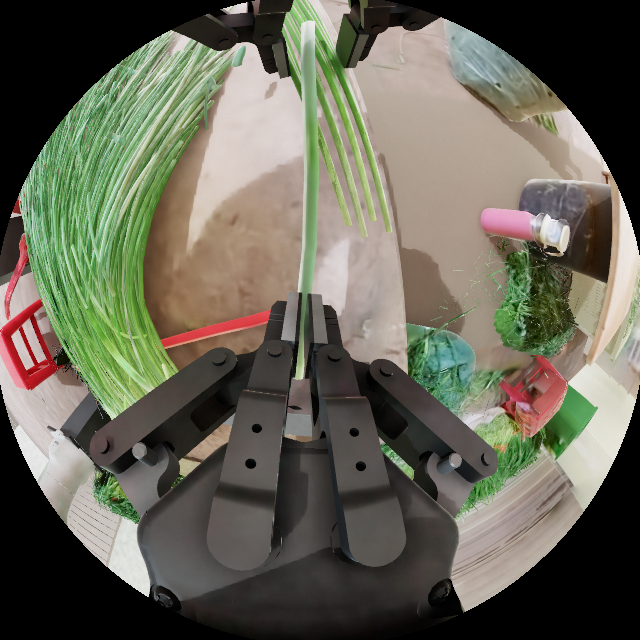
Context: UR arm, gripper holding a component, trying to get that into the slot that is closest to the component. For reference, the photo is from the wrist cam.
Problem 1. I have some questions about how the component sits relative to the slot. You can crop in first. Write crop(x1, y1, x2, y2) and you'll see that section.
crop(230, 330, 330, 430)
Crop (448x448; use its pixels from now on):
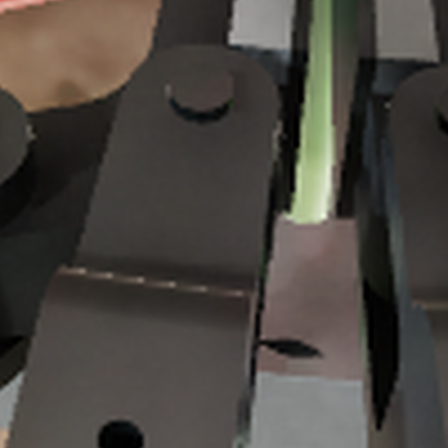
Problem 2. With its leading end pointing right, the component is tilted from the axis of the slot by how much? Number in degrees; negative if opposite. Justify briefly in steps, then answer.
Leading end at [301, 223]
10 mm back along its center line: [299, 166]
If it were straight, that would be at [300, 166]
The difference has a component of 1.0 px left
At about 7.4 px/mm, that's 1.0 / 7.4 = 0.1 mm
Its rear end leans asin(0.1 / 10) = 1° that way, so its leading end points right
Answer: 1
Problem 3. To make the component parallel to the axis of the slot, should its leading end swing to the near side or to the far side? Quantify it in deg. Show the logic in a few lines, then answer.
If it were straight, the component would be seen about 51° from end-on
It's seen about 51° from end-on
Its rear end leans 51 - 51 = 0°
Answer: 0°
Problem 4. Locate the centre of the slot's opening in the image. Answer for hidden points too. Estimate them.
[290, 347]
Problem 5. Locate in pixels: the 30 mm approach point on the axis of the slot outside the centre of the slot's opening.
[284, 196]
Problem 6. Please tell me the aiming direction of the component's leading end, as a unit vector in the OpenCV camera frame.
[-0.02, 0.92, 0.40]
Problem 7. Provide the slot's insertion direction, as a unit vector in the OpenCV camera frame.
[-0.04, 0.91, 0.40]
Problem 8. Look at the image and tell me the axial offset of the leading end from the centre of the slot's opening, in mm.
24.9 mm
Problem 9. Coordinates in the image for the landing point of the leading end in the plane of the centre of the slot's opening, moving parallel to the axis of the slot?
[304, 345]
